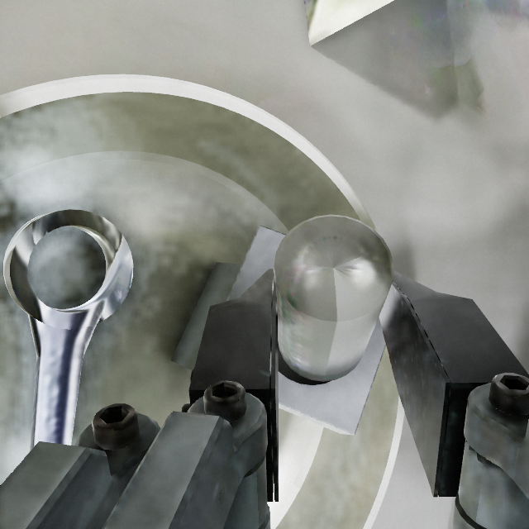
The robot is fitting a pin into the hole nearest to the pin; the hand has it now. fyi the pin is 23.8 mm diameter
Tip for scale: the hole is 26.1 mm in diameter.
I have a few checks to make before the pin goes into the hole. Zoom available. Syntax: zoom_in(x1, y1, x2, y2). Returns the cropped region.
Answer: zoom_in(210, 230, 430, 450)
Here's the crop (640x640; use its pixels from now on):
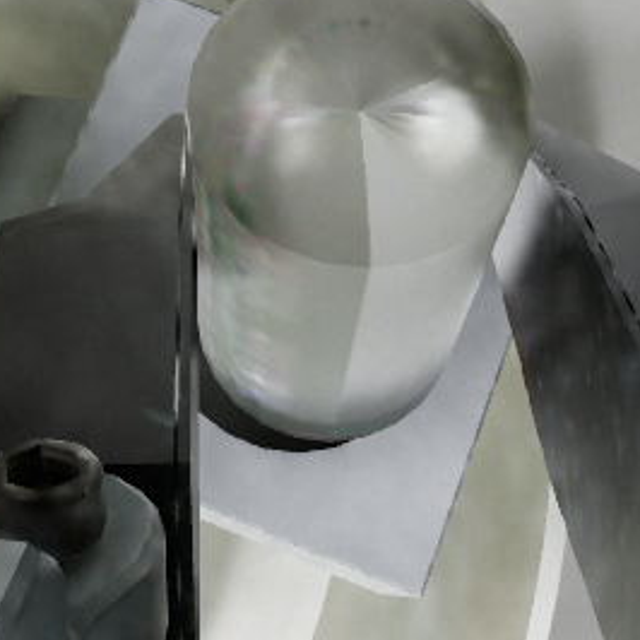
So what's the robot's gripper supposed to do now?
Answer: Tilt the pin's back end 9.9 deg toward the bottom of the picture, pivoting on its leading end. Shift the pin 2.7 mm left and 1.0 mm toward the top of the picture. Then guide it straight in.
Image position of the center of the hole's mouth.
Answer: (294, 313)
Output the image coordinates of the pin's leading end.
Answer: (324, 319)
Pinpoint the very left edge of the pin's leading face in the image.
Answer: (197, 319)
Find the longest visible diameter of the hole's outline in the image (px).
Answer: 276 px
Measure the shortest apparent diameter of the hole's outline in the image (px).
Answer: 269 px
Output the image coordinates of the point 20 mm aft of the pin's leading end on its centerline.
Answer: (337, 241)
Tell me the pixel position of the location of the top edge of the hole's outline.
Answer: (291, 180)
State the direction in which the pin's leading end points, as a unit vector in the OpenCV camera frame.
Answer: [0.04, 0.44, 0.89]
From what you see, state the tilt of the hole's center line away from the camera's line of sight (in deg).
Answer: 9.3 deg
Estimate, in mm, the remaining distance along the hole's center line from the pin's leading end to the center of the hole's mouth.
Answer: Hard to tell when looking along the axis: probably 0 to 5 mm. A look from the side would help.
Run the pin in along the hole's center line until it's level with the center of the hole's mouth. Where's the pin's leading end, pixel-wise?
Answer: (322, 323)
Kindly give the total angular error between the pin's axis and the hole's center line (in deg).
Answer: 9.9 deg
